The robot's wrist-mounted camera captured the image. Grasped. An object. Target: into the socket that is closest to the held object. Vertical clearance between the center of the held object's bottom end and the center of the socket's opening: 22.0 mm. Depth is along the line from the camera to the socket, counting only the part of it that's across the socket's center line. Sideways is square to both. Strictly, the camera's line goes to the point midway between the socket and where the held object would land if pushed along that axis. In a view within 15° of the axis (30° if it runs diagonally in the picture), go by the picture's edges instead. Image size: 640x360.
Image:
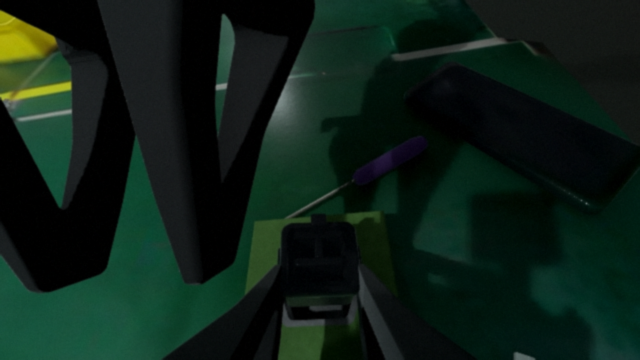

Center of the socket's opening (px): (317, 288)
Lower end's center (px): (318, 275)
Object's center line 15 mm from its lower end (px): (319, 262)
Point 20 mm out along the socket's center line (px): (311, 276)
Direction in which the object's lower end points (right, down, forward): [-0.03, 0.60, 0.80]
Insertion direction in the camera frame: [0.14, 0.58, 0.80]
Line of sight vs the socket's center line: 18°
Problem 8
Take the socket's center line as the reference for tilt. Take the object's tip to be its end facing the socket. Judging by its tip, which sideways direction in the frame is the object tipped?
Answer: Left
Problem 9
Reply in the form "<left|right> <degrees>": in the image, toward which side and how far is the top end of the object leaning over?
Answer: right 9
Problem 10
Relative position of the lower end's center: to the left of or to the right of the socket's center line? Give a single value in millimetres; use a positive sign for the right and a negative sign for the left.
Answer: 3.1
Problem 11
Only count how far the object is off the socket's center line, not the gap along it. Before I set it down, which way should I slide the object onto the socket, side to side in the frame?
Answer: Left
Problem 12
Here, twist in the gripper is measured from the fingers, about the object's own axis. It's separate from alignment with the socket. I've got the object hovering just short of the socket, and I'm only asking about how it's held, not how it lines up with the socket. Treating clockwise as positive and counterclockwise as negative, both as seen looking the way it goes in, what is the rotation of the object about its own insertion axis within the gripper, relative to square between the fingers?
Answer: -2°
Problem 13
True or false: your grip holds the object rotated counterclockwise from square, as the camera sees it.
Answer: True
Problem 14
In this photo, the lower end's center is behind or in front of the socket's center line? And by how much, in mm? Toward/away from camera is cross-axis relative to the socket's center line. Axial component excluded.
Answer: 2.0 mm in front
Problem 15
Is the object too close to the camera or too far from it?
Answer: Too close
